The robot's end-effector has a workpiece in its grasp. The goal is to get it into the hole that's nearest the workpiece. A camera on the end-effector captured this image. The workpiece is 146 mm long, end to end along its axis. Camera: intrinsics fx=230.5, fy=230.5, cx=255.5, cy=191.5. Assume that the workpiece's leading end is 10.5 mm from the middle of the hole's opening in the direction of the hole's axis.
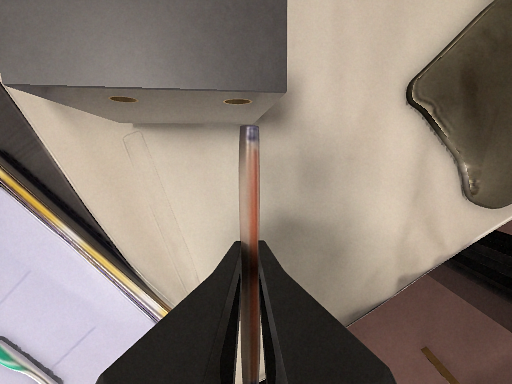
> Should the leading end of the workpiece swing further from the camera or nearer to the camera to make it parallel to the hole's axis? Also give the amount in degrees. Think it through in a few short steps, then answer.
Leading end at (249, 126)
50 mm back along its center line: (249, 229)
If it were straight, that would be at (251, 227)
The difference has a component of 3.3 px nearer to the camera
At about 0.63 px/mm, that's 3.3 / 0.63 = 5.2 mm
Its back end leans asin(5.2 / 50) = 6° that way, so its leading end points further from the camera
Final answer: nearer, 6°
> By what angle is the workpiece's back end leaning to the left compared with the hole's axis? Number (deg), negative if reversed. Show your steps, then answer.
Leading end at (249, 126)
50 mm back along its center line: (249, 229)
If it were straight, that would be at (251, 227)
The difference has a component of 1.9 px to the left
At about 1.99 px/mm, that's 1.9 / 1.99 = 1.0 mm
Its back end leans asin(1.0 / 50) = 1° that way, so its leading end points to the right
Final answer: +1
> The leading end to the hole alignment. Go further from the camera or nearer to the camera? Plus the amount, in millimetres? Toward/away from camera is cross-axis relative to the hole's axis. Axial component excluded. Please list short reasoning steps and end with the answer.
Leading end at (249, 126), hole at (237, 101)
Gap along the axis ≈ 10.5 mm
Pushed straight in, it lands at (249, 103)
Its miss has a component of 2.1 px further from the camera
Scale that way ≈ 0.48 px/mm
Offset = 2.1 / 0.48 = 4.4 mm
Final answer: nearer, 4.4 mm
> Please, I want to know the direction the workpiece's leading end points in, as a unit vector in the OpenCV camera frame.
[0.00, -1.00, -0.05]
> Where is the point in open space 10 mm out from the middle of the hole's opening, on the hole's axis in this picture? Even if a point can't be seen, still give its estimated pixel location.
(238, 124)
